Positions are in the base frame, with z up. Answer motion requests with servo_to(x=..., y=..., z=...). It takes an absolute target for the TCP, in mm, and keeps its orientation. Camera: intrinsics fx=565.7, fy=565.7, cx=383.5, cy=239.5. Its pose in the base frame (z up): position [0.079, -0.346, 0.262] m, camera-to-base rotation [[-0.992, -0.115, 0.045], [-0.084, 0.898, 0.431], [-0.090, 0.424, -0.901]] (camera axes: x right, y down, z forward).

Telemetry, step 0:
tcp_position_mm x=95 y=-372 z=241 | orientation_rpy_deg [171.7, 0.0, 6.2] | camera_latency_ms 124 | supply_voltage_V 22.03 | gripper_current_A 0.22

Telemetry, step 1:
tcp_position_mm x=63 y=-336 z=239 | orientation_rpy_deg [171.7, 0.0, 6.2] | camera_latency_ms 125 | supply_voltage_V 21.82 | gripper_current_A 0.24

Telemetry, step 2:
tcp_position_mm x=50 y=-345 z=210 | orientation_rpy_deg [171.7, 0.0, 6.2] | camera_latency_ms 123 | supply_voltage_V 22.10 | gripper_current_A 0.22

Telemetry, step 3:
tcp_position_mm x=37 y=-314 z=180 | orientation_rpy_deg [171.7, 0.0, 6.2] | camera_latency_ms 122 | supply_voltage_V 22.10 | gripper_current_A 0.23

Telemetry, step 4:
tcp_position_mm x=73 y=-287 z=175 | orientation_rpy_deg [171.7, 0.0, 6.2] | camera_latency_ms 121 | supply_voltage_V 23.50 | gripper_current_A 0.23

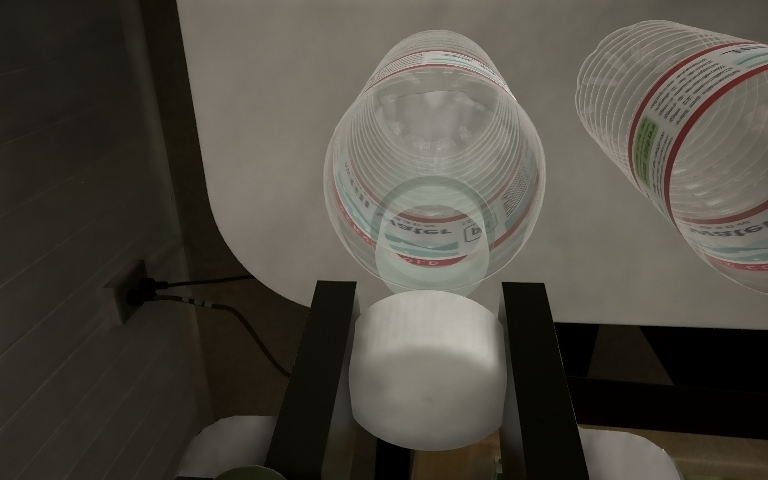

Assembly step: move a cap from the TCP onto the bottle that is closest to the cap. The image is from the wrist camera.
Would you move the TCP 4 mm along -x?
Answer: servo_to(x=69, y=-287, z=175)

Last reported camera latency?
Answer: 121 ms
